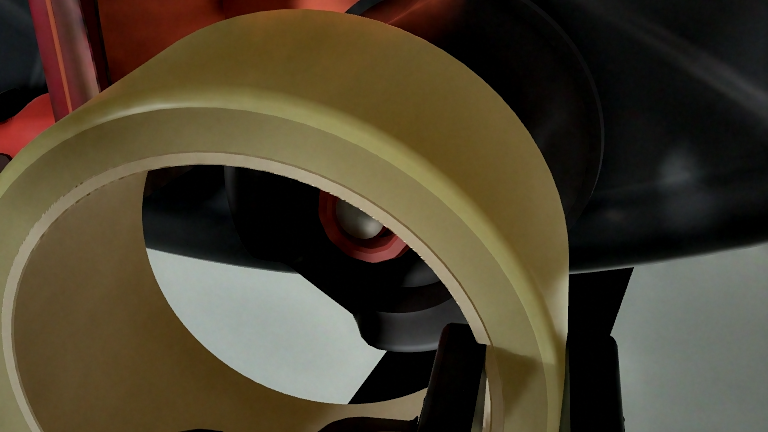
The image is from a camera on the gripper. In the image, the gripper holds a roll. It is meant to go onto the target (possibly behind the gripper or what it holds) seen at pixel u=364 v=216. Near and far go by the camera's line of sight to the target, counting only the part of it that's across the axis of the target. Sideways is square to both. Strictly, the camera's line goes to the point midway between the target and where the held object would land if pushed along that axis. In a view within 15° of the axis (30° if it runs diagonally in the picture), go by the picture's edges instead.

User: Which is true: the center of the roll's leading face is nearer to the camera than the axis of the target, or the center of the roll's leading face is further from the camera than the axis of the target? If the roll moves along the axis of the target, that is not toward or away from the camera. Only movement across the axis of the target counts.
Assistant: Further
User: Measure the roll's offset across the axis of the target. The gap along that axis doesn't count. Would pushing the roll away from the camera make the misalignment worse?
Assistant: Yes
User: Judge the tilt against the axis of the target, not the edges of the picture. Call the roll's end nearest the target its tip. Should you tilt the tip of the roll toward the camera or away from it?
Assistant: toward
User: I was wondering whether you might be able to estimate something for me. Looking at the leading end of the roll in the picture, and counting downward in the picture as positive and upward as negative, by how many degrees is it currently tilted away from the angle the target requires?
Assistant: -10°
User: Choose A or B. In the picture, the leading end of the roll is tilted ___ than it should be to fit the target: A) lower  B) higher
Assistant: B
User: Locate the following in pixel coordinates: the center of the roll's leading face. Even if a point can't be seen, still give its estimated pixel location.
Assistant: (320, 249)
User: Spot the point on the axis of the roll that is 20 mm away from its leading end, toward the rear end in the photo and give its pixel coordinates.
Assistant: (293, 299)
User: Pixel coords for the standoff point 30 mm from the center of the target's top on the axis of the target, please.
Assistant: (298, 279)
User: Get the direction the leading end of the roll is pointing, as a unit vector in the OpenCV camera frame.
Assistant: [0.19, -0.43, 0.88]
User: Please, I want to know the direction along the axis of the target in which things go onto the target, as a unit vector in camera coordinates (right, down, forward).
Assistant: [0.38, -0.39, 0.84]
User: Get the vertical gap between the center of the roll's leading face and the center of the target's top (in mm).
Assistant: 13
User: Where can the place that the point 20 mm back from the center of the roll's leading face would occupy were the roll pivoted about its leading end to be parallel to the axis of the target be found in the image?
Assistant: (272, 294)
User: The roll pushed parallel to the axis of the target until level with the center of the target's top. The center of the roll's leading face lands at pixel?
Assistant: (346, 224)
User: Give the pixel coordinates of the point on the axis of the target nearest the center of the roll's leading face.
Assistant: (339, 240)
